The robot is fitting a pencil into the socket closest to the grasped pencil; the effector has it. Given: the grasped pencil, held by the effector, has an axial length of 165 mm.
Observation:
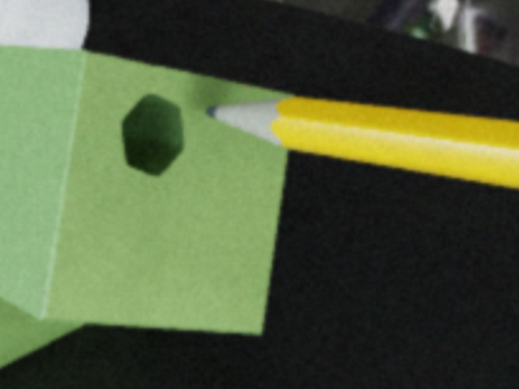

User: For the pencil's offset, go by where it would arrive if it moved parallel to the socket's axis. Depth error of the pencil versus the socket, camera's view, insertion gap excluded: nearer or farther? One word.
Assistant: farther

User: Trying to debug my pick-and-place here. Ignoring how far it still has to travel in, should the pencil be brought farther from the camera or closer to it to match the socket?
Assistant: Closer

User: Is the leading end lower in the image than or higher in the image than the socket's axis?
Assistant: higher

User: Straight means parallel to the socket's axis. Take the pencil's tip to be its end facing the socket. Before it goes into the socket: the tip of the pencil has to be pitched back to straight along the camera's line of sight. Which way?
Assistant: Away from the lens

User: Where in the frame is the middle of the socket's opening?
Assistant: (153, 135)

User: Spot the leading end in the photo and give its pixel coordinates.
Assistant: (207, 110)

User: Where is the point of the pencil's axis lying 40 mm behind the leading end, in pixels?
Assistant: (489, 151)

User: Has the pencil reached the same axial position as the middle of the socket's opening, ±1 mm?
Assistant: no

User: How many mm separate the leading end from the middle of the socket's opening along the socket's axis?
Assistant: 4.3 mm

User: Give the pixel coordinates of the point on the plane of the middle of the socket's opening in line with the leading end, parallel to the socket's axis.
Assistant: (187, 108)
